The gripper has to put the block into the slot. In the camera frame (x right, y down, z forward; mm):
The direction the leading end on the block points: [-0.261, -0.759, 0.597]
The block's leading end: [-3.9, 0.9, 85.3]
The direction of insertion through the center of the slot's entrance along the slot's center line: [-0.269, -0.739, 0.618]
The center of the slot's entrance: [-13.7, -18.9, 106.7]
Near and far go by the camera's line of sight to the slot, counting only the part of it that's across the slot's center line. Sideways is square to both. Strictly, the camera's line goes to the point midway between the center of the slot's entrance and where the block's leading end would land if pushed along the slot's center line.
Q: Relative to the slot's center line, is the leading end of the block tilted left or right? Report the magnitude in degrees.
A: right, 0.7°
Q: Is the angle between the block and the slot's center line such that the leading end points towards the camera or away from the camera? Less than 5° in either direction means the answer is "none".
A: none
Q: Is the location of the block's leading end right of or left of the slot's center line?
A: right
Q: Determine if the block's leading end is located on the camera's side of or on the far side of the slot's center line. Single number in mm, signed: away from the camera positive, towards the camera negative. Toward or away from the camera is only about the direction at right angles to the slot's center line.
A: -3.4
